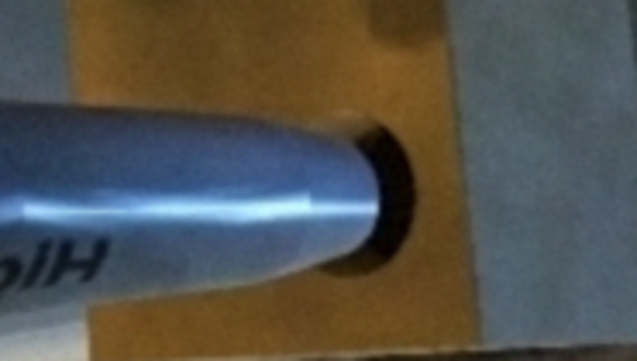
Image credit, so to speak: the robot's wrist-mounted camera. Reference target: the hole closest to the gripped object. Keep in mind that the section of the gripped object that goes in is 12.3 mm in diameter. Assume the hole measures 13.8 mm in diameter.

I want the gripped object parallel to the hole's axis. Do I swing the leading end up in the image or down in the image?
down

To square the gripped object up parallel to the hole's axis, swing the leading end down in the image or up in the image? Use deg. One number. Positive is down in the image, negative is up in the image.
+2

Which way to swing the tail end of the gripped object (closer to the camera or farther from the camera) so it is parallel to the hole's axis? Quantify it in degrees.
farther, 2°

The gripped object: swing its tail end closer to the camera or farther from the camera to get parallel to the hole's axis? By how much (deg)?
farther, 2°

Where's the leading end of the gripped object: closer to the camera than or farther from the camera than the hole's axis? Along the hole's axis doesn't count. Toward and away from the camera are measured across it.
closer

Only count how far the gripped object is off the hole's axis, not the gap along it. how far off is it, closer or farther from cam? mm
closer, 7 mm

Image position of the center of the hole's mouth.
(344, 194)

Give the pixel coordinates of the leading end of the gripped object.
(329, 196)

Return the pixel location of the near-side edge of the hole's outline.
(416, 197)

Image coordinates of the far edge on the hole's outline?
(276, 191)

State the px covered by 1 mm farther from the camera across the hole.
10.1

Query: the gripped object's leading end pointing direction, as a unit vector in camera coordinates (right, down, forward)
[0.69, 0.10, 0.72]

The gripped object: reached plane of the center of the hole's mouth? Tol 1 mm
no

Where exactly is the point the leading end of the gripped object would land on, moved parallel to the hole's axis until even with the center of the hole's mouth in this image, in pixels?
(419, 200)

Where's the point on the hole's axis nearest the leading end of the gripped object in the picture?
(253, 189)

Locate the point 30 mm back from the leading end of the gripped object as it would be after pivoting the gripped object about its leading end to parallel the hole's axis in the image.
(76, 185)
